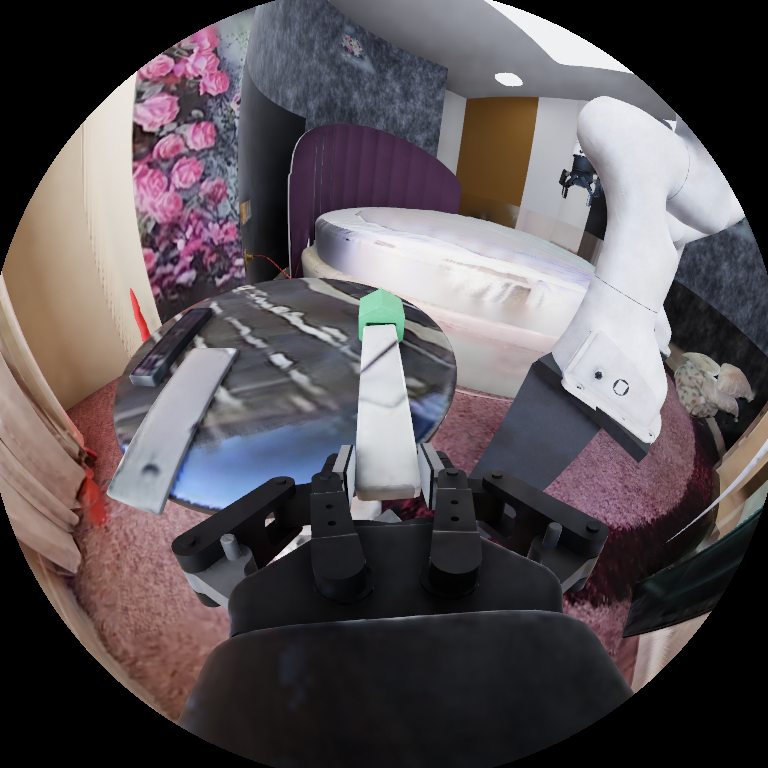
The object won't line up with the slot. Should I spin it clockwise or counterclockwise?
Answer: Spin it 6° clockwise.
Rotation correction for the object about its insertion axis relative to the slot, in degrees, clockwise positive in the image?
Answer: +6
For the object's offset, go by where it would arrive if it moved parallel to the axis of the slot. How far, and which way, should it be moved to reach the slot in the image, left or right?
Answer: 2.4 mm right
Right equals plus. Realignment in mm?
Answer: 2.4 mm
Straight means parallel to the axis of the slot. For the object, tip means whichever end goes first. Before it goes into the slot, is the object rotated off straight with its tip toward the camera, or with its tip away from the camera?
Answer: It's rotated with its tip away from the camera.
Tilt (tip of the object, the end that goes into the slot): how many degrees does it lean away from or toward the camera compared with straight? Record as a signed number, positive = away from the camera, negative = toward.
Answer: 6°
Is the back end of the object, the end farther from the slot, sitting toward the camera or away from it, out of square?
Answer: Toward the camera
